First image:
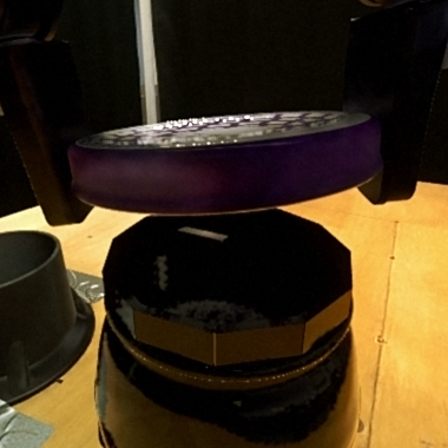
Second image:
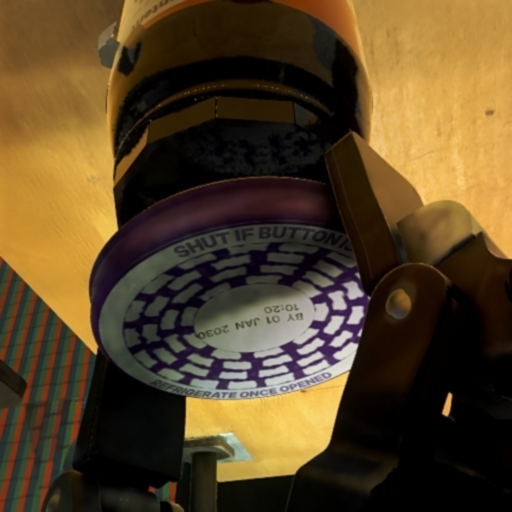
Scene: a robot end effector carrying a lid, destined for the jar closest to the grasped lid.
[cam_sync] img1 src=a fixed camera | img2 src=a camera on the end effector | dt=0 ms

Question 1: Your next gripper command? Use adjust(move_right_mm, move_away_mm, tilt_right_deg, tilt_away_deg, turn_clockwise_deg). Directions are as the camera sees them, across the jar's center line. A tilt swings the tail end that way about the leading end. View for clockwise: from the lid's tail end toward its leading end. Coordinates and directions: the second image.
adjust(-1.7, 0.0, -5, 2, 0)
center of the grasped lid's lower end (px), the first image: [223, 164]
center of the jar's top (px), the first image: [227, 244]
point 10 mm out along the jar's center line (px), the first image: [227, 207]
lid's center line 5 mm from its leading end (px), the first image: [221, 143]
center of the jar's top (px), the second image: [242, 219]
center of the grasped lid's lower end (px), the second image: [250, 291]
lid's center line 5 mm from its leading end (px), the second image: [253, 311]
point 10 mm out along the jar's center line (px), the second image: [242, 253]
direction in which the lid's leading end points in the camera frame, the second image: [-0.11, -0.76, 0.64]
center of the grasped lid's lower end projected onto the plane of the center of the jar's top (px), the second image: [249, 219]
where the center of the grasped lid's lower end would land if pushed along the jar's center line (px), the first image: [222, 241]
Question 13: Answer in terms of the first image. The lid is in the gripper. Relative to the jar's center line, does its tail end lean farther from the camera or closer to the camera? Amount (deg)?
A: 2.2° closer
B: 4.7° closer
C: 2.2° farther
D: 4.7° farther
C
